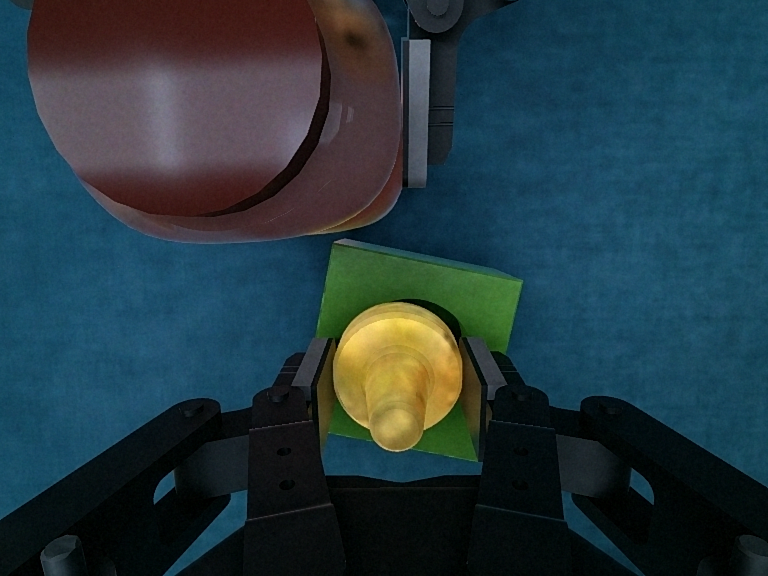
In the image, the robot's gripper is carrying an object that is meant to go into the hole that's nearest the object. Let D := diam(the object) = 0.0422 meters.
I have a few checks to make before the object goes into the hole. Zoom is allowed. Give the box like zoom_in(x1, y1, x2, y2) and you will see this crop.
zoom_in(240, 220, 550, 530)
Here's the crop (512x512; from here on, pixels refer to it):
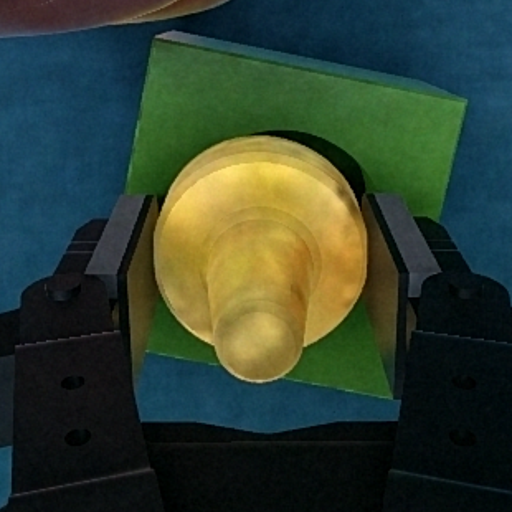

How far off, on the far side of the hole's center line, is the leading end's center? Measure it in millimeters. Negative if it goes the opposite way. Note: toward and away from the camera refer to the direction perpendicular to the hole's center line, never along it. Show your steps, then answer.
Leading end at (260, 232), hole at (281, 233)
Gap along the axis ≈ 1.5 mm
Pushed straight in, it lands at (259, 230)
Its miss has a component of 5.6 px closer to the camera
Scale that way ≈ 4.64 px/mm
Offset = 5.6 / 4.64 = 1.2 mm
So: -1.2

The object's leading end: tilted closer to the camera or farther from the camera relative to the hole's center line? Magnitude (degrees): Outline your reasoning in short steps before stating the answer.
If it were straight, the object would be seen about 16° from end-on
It's seen about 20° from end-on
Its rear end leans 20 - 16 = 4° farther from the camera, so its leading end points closer to the camera
So: Closer, 4 degrees
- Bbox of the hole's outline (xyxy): [178, 129, 386, 333]
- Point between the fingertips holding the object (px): (260, 250)
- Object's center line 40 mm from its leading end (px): (260, 320)
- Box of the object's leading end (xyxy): [160, 134, 361, 325]
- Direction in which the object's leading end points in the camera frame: [0.03, -0.19, 0.98]
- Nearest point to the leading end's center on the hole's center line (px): (281, 235)
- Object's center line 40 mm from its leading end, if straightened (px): (264, 305)
